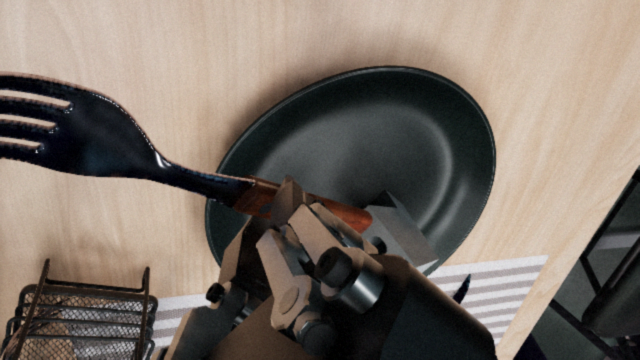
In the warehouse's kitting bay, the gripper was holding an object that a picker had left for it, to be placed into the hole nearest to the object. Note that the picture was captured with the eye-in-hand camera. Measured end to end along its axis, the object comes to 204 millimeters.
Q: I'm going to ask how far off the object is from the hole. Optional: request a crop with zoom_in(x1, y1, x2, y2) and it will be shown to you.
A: zoom_in(300, 150, 440, 290)
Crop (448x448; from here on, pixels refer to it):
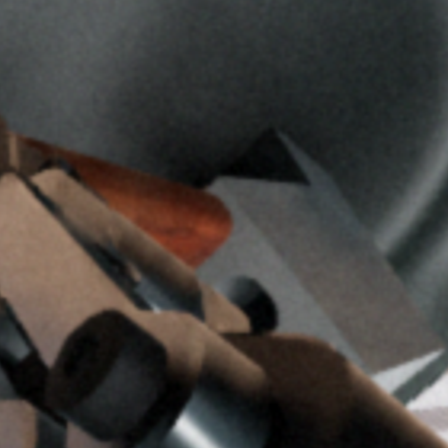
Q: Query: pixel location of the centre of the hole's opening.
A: [225, 325]
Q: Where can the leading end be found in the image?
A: [192, 236]
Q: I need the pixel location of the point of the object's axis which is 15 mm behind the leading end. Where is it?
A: [152, 226]
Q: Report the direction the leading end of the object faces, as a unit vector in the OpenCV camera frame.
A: [0.52, 0.20, 0.83]
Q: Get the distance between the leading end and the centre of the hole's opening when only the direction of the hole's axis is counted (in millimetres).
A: 13 mm
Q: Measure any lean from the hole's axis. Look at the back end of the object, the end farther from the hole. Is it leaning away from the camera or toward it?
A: Away
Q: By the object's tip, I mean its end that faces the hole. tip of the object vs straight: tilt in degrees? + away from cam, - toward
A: -4°
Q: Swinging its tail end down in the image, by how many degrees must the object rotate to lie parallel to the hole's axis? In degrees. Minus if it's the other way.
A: 7
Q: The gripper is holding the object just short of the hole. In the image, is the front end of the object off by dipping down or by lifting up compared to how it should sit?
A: down
